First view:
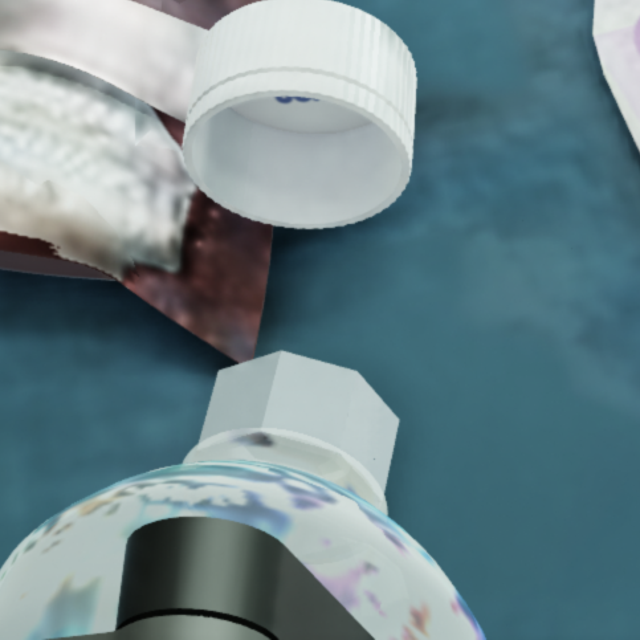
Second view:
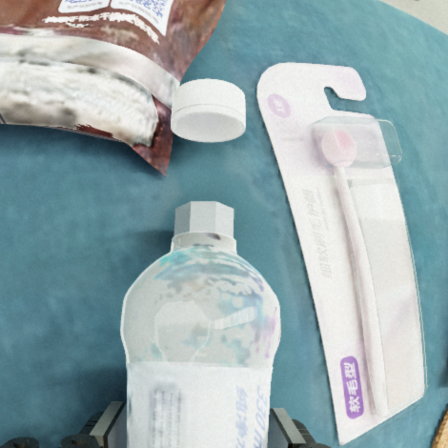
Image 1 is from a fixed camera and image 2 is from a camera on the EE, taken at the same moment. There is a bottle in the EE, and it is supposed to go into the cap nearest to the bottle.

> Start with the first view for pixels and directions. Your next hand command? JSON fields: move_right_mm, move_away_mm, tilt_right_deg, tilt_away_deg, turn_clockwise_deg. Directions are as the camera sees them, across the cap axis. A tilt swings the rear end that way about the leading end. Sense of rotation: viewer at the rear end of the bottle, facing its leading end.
{"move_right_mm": -4.2, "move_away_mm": -5.8, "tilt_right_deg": 6, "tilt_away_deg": 8, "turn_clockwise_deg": 0}
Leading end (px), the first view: (301, 418)
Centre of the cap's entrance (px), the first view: (296, 161)
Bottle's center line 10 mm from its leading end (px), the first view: (286, 480)
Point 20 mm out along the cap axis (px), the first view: (282, 286)
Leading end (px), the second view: (205, 212)
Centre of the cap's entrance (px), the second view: (207, 128)
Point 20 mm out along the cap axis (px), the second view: (206, 171)
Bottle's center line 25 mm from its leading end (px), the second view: (202, 270)
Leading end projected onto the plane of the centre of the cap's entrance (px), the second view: (207, 135)
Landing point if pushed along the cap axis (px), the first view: (324, 191)
